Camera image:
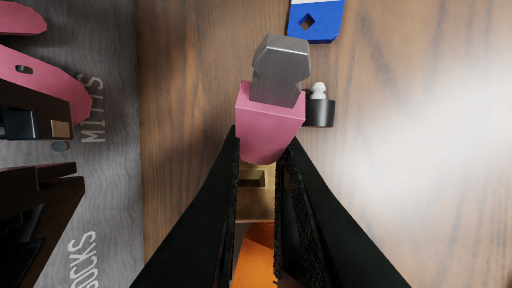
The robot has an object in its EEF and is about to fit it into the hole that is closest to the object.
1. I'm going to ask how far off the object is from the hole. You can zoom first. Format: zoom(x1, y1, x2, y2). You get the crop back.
zoom(140, 0, 420, 280)
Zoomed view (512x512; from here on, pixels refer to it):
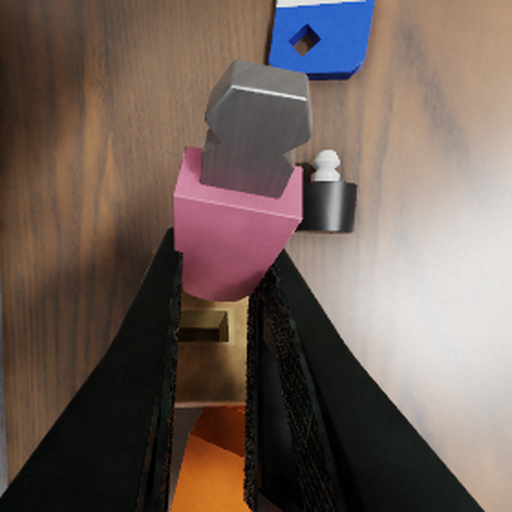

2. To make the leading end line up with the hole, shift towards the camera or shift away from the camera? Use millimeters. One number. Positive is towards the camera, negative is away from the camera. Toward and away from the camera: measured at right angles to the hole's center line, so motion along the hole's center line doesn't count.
4

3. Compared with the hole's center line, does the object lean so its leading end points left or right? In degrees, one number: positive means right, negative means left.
0.5

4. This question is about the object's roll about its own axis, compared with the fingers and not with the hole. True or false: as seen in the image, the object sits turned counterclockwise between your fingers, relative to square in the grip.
False

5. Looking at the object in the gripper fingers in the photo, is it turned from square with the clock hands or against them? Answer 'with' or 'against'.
with

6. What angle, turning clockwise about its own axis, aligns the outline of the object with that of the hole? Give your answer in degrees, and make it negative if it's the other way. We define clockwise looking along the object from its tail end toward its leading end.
-9.8

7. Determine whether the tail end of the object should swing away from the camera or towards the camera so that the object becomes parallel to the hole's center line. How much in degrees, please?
Away, 2.8°

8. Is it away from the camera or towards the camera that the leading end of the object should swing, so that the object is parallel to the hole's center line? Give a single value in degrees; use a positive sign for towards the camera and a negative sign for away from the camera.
2.8
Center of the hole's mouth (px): (200, 325)
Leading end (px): (213, 282)
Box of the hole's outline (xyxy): [172, 310, 229, 341]
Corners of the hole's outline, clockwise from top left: (173, 310), (227, 310), (229, 341), (172, 341)
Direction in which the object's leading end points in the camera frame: [-0.10, 0.44, 0.89]
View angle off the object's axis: 23.2°
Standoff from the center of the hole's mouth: 31 mm
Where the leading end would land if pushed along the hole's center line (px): (202, 316)
